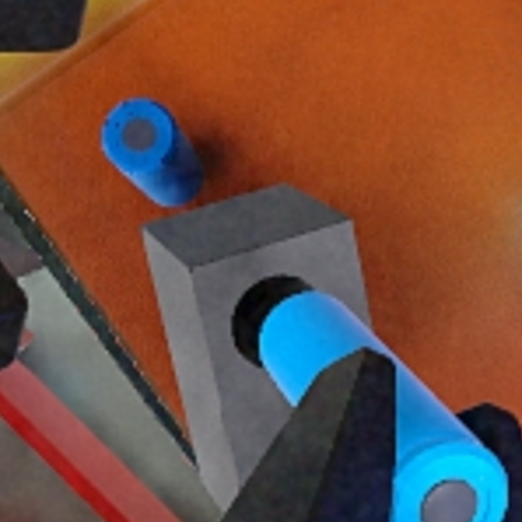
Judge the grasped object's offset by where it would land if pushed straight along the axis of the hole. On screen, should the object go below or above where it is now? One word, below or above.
below
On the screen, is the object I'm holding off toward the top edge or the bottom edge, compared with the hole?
top
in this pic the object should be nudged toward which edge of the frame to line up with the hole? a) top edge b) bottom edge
b
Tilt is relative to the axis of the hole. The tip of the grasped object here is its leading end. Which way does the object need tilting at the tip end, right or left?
Left
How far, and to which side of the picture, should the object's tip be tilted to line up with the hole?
3° to the left
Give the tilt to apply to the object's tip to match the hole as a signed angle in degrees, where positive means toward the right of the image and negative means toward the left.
-3°
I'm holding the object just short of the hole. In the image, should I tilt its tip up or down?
Down
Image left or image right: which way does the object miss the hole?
Image left
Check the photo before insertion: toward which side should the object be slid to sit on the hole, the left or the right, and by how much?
The right, 3.9 mm
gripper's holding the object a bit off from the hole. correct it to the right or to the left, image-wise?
to the right
